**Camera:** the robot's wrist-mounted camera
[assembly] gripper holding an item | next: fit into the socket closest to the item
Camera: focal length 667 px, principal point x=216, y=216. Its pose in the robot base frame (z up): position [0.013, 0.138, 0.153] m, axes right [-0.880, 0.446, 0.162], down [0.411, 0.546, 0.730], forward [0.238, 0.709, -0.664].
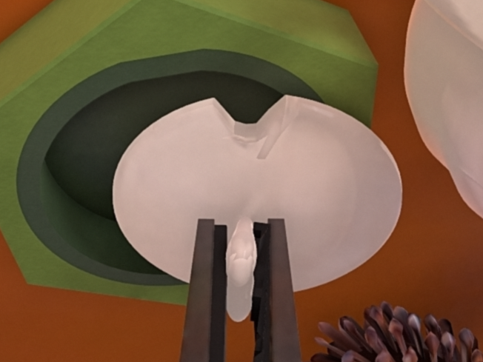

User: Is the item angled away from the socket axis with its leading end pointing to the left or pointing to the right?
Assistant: Right

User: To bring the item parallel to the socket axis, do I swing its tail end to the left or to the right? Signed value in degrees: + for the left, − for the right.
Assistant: -12

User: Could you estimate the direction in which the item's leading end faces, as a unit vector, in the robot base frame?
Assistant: [-0.19, 0.08, -0.98]

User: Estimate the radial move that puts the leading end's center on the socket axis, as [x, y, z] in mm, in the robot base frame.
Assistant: [16.1, -7.9, 0.0]
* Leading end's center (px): x=255, y=203
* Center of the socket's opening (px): x=184, y=187
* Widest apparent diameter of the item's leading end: 288 px
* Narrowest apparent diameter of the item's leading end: 194 px
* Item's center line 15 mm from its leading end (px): x=255, y=247
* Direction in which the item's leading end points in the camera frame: [0.04, -0.75, 0.66]
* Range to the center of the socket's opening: 18.2 cm
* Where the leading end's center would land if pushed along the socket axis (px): x=248, y=179
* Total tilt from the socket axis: 12°
